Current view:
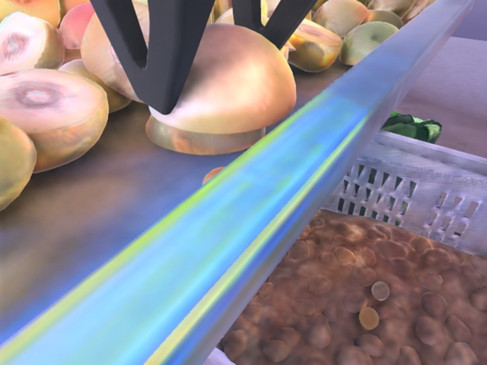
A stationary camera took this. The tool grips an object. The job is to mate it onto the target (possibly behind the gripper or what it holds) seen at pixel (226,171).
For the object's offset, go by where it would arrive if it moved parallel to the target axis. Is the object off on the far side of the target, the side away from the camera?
No
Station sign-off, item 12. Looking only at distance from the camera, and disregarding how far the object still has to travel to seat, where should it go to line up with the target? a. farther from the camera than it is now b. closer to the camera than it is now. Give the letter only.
a
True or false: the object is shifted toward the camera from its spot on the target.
True
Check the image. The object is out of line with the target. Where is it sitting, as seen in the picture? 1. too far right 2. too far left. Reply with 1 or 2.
1
